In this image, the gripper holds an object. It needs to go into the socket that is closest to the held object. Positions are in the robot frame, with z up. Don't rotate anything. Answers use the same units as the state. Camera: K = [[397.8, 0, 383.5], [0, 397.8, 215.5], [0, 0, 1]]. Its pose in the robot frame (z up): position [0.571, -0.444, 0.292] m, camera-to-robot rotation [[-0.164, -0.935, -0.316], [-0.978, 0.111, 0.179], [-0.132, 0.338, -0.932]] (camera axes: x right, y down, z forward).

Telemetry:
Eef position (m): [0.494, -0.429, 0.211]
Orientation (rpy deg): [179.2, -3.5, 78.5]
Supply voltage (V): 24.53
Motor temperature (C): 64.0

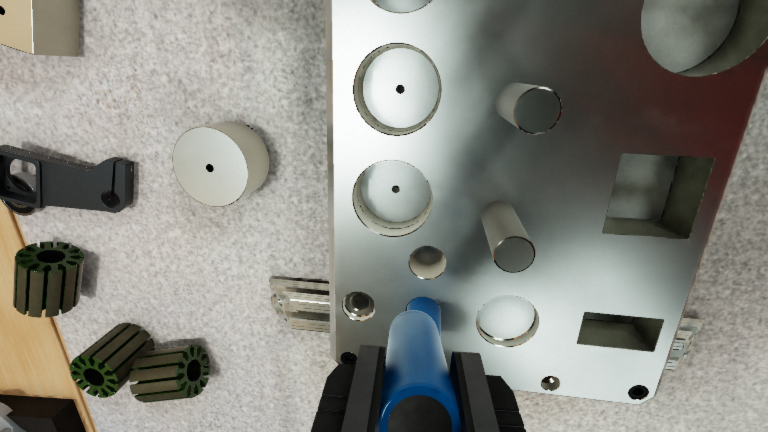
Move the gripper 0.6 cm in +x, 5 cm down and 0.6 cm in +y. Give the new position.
[0.500, -0.423, 0.161]
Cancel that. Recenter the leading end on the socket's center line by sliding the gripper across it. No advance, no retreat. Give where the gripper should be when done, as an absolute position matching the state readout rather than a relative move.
[0.493, -0.432, 0.211]
